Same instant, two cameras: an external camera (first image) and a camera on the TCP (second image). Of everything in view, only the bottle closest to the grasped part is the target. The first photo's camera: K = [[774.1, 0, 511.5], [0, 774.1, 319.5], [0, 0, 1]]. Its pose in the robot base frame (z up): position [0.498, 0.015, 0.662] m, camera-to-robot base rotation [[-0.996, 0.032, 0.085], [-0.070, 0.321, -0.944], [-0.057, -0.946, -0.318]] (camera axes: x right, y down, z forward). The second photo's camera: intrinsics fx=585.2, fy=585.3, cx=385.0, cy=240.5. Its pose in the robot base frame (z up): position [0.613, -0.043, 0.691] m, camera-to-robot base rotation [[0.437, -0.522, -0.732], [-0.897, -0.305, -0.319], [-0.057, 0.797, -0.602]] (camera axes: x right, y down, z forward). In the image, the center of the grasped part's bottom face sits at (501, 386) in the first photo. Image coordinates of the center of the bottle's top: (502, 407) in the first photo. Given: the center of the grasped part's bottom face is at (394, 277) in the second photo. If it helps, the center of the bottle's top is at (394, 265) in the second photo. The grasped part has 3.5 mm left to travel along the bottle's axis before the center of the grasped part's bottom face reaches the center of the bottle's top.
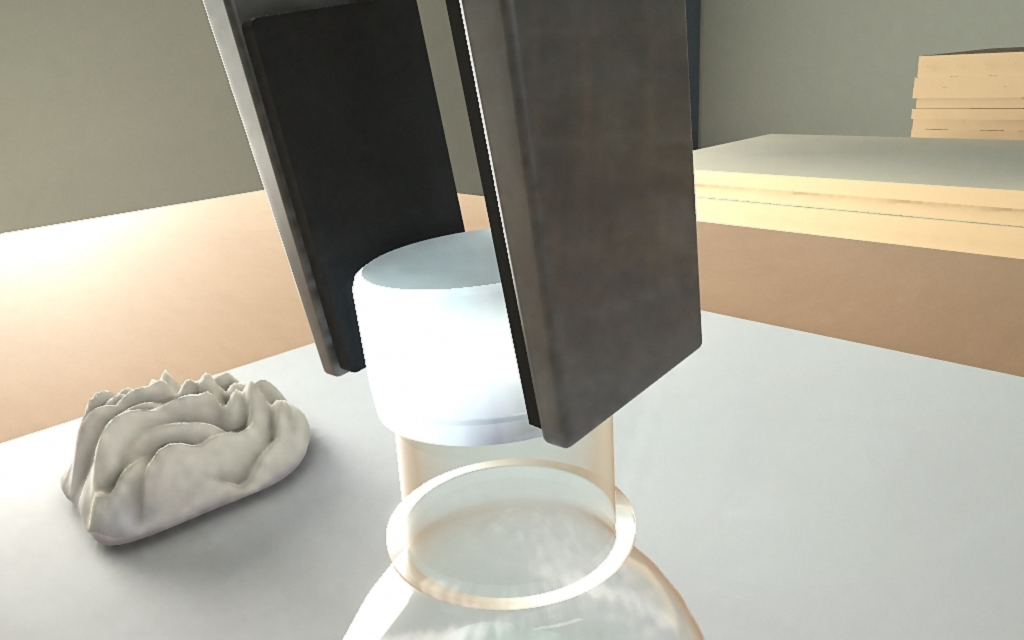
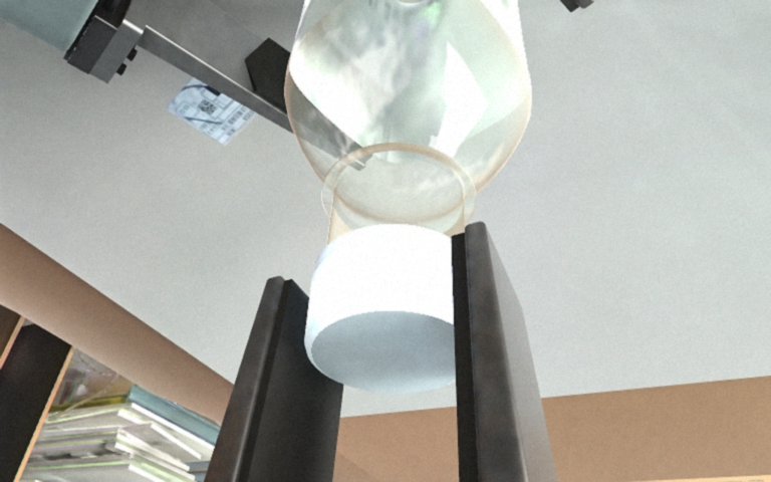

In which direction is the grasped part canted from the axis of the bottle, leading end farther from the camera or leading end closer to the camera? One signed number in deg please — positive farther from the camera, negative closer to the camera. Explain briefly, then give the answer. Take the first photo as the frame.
If it were straight, the grasped part would be seen about 67° from end-on
It's seen about 67° from end-on
Its rear end leans 67 - 67 = 0°
=> 0
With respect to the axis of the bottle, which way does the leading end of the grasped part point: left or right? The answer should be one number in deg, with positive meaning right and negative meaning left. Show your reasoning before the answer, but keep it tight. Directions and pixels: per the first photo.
Leading end at (501, 386)
20 mm back along its center line: (483, 256)
If it were straight, that would be at (492, 255)
The difference has a component of 9.5 px left
At about 7.09 px/mm, that's 9.5 / 7.09 = 1.3 mm
Its rear end leans asin(1.3 / 20) = 4° that way, so its leading end points right
=> 4
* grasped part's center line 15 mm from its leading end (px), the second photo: (393, 333)
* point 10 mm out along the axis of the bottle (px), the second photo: (392, 302)
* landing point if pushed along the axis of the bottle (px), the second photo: (395, 265)
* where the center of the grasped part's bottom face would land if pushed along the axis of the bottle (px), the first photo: (502, 407)
